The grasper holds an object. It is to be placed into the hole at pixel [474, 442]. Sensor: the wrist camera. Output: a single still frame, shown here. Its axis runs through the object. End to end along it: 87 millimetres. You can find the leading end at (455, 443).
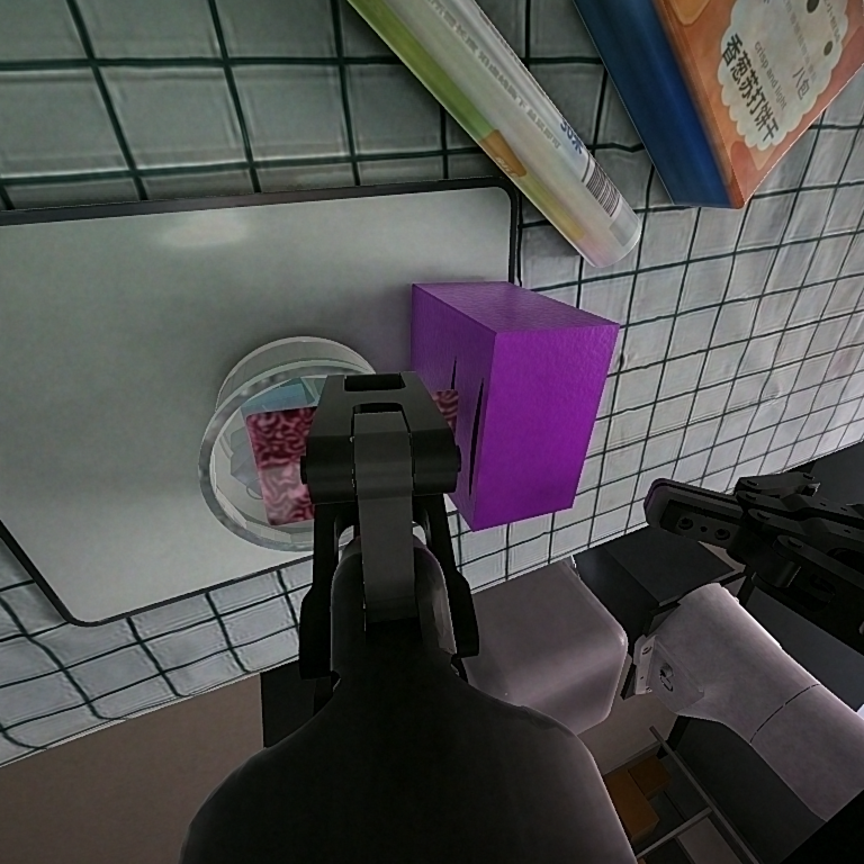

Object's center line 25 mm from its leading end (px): (403, 451)
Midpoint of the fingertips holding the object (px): (374, 461)
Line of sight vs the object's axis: 71 deg
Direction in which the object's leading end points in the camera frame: [0.95, -0.13, 0.27]
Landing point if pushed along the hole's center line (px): (464, 441)
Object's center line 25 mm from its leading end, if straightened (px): (404, 451)
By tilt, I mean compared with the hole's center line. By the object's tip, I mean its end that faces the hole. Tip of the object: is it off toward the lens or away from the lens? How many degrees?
Toward the lens, 4°
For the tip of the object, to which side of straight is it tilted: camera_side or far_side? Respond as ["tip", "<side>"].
["tip", "camera_side"]
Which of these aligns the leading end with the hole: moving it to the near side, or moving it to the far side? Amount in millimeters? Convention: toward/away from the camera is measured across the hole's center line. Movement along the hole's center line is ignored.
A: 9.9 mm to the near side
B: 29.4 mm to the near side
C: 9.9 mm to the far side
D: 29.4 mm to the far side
A
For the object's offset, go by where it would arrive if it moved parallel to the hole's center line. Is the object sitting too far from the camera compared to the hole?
Yes
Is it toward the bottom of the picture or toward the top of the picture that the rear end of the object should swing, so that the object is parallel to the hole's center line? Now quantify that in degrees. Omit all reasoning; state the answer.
1 deg down
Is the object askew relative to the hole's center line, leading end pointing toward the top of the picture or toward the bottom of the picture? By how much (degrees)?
1 deg down
